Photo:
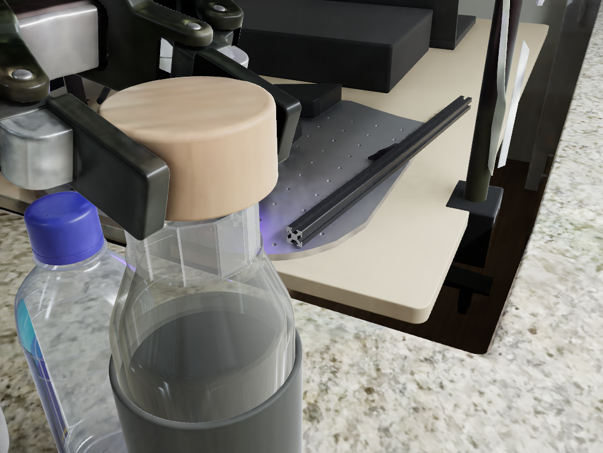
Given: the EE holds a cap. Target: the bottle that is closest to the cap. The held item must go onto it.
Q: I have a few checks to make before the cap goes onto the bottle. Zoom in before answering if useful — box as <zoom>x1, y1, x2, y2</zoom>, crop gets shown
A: <zoom>60, 60, 370, 370</zoom>
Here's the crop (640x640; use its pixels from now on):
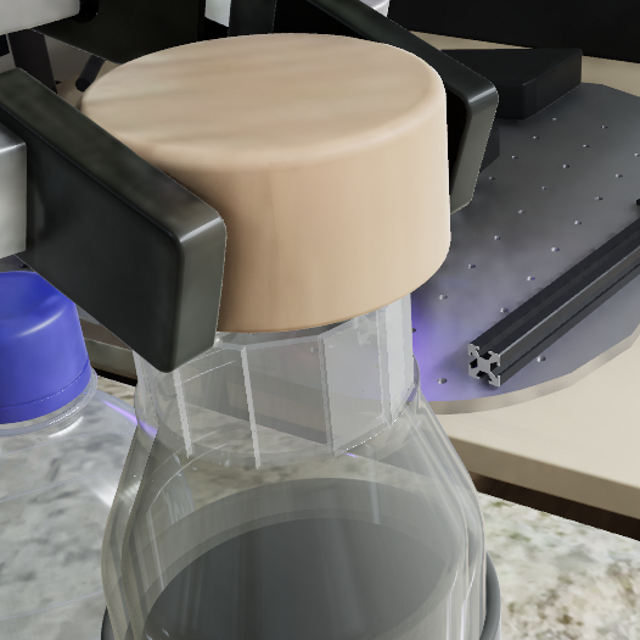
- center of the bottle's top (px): (267, 274)
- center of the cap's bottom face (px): (280, 247)
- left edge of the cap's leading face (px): (104, 265)
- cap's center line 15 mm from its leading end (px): (268, 145)
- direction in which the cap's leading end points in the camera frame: [0.01, 0.85, 0.52]
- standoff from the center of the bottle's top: 7 mm
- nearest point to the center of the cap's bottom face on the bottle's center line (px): (262, 231)
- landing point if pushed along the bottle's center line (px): (285, 291)

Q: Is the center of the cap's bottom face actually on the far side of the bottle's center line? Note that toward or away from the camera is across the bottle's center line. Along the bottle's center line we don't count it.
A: no

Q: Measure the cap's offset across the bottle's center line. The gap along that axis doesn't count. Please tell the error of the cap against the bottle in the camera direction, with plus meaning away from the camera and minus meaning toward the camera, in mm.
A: -6 mm

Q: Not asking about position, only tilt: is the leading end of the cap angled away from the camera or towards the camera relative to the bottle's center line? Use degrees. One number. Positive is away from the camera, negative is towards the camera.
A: -0.6
